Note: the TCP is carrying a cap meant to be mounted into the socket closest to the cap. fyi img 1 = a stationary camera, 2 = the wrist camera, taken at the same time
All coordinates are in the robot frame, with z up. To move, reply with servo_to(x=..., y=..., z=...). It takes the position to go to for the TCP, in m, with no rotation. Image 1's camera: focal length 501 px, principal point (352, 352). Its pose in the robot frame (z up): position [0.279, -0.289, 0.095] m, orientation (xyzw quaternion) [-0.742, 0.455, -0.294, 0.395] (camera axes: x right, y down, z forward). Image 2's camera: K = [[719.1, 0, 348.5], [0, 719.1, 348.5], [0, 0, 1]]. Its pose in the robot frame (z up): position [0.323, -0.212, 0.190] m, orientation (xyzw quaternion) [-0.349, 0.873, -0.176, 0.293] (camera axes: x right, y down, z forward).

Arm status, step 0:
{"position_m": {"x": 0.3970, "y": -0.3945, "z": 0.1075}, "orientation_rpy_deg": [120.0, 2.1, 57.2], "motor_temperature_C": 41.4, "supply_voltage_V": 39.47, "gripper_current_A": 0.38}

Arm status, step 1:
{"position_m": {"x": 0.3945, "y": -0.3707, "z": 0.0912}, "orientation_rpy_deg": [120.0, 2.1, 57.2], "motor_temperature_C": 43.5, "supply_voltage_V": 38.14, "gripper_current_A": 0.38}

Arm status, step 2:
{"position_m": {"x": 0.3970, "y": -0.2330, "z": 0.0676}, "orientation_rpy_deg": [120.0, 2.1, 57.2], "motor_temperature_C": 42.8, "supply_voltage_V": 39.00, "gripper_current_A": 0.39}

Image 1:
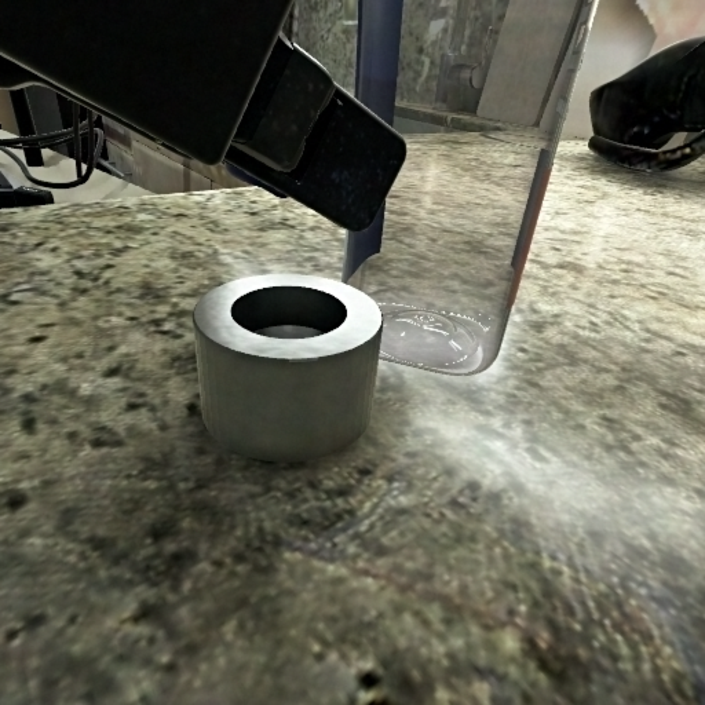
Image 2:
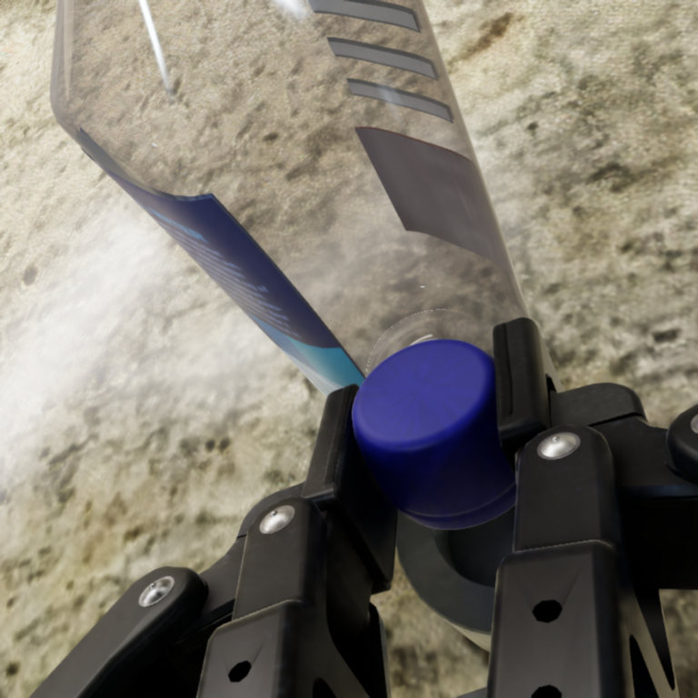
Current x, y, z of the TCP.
{"x": 0.3970, "y": -0.2330, "z": 0.0676}
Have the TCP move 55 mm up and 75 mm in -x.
servo_to(x=0.3220, y=-0.2330, z=0.1226)
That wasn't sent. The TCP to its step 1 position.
servo_to(x=0.3945, y=-0.3707, z=0.0912)
